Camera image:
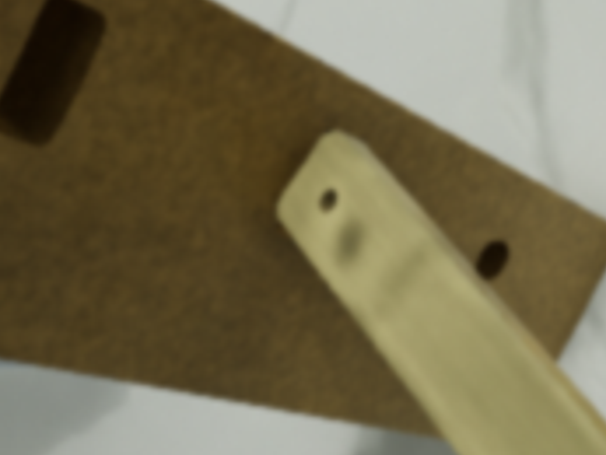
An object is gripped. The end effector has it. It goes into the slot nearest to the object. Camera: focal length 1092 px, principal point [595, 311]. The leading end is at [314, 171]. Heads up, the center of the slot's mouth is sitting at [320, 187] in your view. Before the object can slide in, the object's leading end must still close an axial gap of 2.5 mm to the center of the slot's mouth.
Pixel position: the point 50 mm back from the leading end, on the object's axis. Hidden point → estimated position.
[430, 312]

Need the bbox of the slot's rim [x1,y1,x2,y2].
[277, 128, 360, 242]

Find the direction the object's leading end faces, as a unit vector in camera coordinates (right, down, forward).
[-0.57, -0.58, 0.59]

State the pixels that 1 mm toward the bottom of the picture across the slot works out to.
4.7

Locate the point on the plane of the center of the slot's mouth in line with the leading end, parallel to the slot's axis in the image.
[307, 167]

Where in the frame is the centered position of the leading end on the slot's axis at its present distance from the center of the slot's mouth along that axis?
[327, 191]

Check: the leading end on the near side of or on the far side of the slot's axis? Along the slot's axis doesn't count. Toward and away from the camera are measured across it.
Near side

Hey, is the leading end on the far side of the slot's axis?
No

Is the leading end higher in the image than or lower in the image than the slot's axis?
Higher

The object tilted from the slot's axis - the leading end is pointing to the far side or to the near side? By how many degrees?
Far side, 2.9°

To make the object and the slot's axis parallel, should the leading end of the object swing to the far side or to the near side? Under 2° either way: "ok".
Near side

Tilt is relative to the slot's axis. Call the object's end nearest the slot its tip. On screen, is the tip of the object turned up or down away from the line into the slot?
up

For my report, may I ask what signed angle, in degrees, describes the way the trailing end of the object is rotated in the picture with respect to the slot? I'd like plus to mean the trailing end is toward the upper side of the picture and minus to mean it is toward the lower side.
-12.6°
